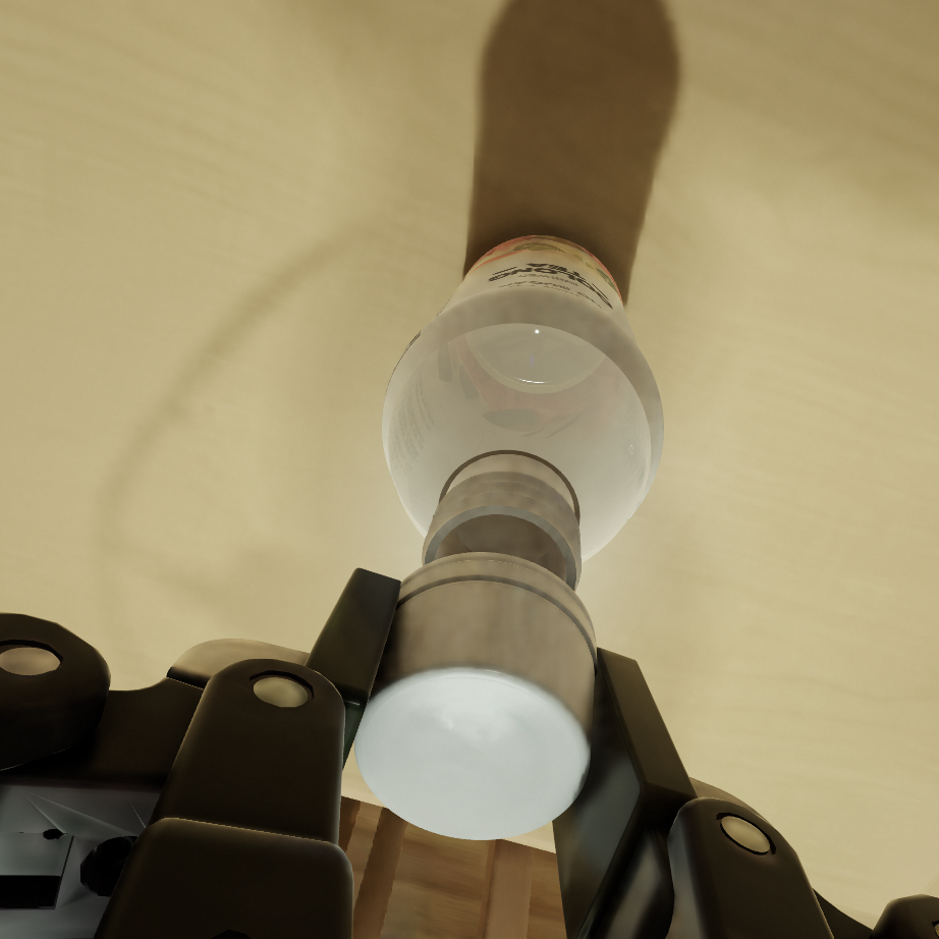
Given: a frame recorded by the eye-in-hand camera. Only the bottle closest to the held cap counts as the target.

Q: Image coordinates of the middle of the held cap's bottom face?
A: (486, 644)

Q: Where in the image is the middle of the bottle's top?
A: (499, 573)

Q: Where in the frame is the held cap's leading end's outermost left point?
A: (379, 628)

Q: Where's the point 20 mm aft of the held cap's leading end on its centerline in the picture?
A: (473, 742)

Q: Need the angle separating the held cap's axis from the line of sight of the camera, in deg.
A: 38 degrees

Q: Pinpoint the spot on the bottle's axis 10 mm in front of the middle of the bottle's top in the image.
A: (494, 608)

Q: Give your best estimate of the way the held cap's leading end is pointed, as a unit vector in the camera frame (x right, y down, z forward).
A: [0.06, -0.45, 0.89]

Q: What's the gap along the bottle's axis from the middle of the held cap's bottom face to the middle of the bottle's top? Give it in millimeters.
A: 12.4 mm

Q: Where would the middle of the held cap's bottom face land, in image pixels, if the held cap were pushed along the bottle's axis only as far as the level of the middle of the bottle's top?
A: (493, 599)

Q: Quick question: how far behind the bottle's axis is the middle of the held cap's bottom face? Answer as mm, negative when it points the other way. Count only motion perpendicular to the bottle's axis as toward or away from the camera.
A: 5.0

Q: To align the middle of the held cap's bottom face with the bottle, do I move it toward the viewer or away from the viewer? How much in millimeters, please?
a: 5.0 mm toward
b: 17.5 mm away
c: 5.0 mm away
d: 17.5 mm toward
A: a

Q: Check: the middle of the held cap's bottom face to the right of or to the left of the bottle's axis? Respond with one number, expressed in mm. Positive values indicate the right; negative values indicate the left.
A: -0.3
